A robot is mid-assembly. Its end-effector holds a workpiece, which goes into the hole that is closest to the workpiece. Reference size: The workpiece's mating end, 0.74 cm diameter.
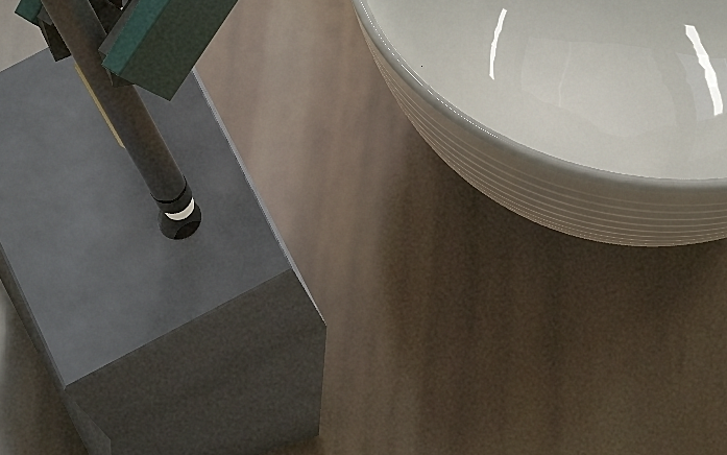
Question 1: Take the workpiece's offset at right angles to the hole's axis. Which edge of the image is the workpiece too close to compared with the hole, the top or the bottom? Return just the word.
top
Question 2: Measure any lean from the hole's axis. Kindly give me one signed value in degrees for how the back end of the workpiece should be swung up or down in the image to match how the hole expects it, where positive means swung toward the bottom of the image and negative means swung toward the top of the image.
+2.4°
